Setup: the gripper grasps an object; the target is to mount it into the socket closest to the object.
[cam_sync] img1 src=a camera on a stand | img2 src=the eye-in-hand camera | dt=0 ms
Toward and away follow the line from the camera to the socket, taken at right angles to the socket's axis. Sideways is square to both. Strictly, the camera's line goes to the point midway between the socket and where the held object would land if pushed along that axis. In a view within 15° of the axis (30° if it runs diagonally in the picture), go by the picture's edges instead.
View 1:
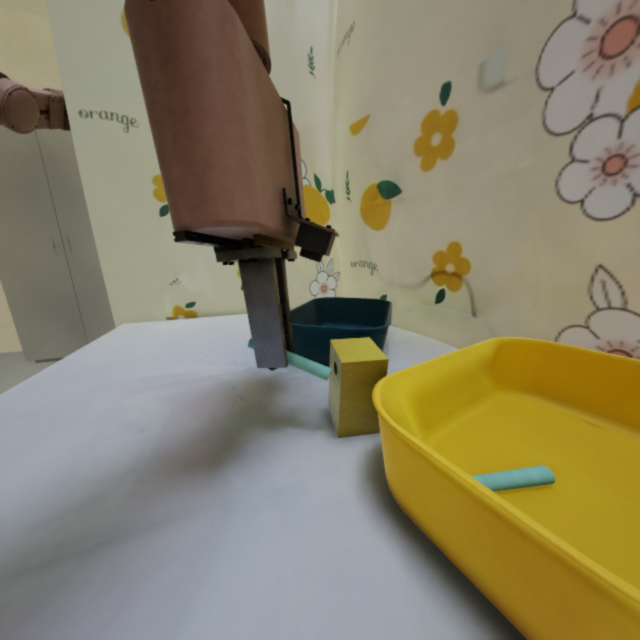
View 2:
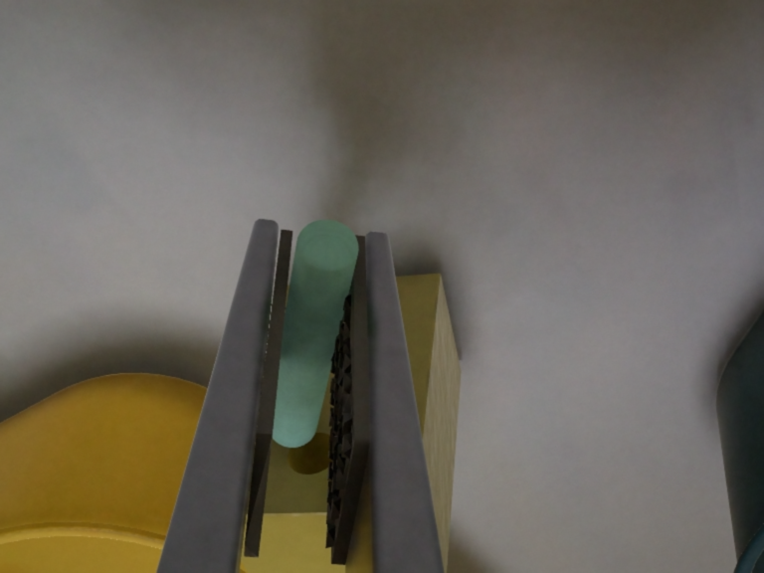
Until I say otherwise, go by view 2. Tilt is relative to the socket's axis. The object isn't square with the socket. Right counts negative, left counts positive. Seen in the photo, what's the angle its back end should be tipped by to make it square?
12°

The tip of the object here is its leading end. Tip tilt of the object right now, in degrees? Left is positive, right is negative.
+12°

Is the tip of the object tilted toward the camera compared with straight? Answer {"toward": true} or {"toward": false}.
{"toward": false}

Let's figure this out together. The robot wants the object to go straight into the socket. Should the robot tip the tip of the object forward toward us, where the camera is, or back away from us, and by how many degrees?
Forward toward us, 26 degrees.

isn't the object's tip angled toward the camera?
no

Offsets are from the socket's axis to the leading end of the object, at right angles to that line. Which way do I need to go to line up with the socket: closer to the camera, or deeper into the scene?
Closer to the camera.

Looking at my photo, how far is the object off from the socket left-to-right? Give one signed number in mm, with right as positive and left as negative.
-1.9 mm

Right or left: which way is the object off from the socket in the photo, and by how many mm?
Left, 1.9 mm

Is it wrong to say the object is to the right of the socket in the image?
Yes
